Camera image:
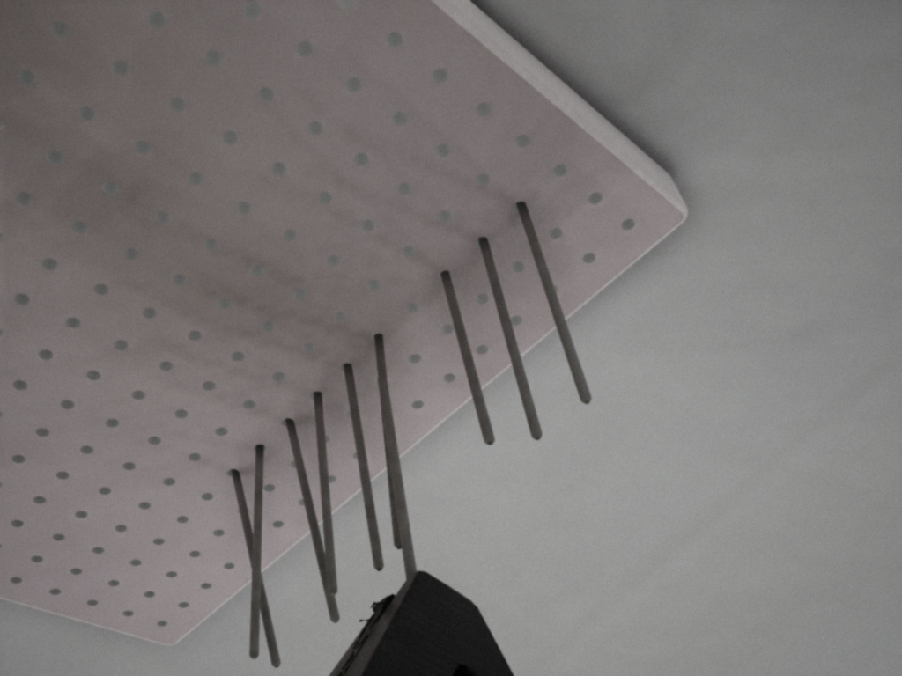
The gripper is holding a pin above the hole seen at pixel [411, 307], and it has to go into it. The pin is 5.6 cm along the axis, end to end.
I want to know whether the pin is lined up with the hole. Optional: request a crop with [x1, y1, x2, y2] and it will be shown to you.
[220, 240, 500, 520]
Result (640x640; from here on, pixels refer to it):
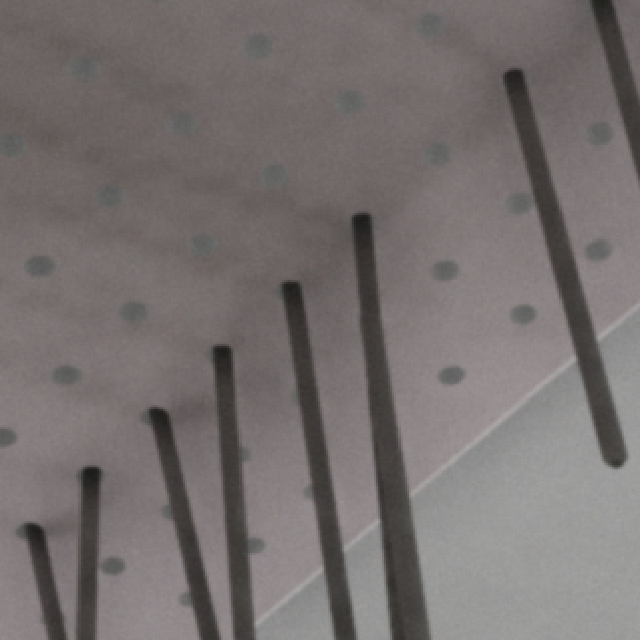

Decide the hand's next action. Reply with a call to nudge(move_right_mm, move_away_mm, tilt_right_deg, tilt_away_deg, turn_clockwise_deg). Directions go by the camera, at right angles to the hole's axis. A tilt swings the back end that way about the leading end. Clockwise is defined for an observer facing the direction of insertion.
nudge(7.5, 1.8, 0, 3, 0)

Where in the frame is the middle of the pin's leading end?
(369, 312)

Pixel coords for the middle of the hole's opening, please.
(437, 154)

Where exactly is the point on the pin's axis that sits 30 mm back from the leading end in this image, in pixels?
(414, 611)

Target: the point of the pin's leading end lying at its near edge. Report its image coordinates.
(368, 305)

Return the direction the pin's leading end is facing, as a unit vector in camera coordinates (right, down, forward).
[-0.15, -0.65, 0.75]

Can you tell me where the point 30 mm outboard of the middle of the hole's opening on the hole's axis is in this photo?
(486, 423)

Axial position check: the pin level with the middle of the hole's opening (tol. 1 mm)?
no

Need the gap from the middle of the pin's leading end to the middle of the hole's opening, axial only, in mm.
18.5 mm

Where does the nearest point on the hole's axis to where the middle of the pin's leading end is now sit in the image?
(466, 312)

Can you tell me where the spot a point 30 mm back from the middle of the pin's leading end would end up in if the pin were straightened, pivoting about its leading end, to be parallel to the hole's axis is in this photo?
(414, 628)

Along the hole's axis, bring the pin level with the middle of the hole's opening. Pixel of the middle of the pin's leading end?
(346, 153)

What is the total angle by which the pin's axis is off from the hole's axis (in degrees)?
3.5 degrees
